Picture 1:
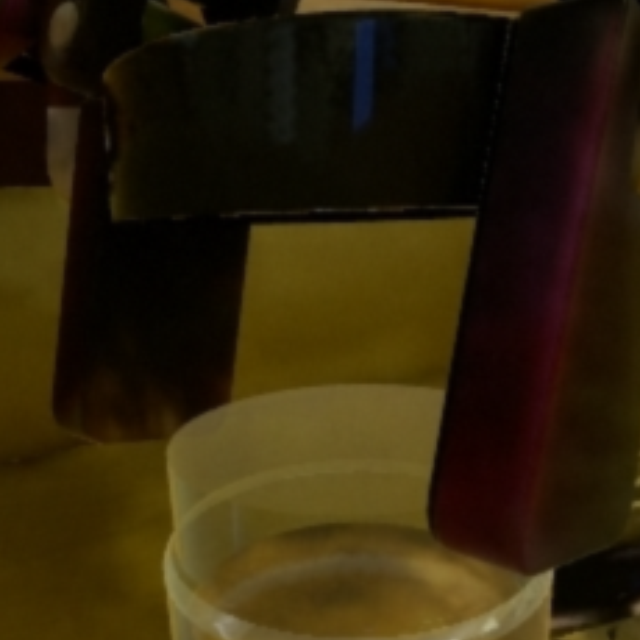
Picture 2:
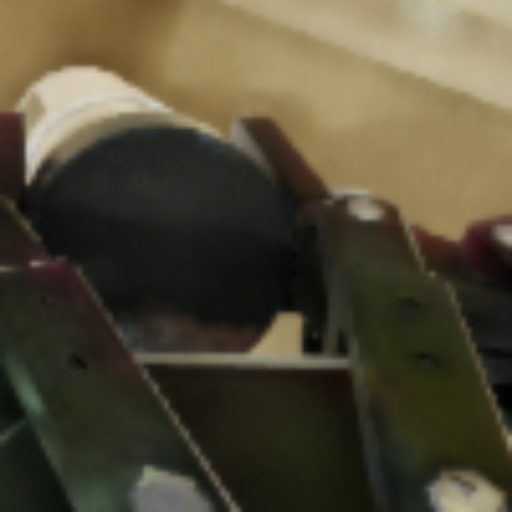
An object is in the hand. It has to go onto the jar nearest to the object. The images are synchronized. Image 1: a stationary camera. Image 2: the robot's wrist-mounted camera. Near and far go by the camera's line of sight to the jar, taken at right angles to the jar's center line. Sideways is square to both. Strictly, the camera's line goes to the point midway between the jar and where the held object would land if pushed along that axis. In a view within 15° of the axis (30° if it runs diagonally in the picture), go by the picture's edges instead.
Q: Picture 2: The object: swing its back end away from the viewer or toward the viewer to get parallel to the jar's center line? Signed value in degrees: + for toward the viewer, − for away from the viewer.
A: +5

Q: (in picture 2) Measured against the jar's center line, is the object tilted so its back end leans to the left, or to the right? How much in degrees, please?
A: 0 degrees
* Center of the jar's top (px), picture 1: (351, 431)
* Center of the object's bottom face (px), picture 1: (347, 218)
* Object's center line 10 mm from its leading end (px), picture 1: (345, 109)
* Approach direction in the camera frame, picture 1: [0.04, 0.96, 0.29]
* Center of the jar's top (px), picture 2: (125, 205)
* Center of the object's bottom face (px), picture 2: (142, 234)
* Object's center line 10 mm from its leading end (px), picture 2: (155, 255)
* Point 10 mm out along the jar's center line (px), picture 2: (133, 218)
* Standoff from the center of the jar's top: 0.0223 m
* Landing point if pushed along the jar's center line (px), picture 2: (123, 204)
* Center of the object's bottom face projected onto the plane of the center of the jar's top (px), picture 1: (352, 432)
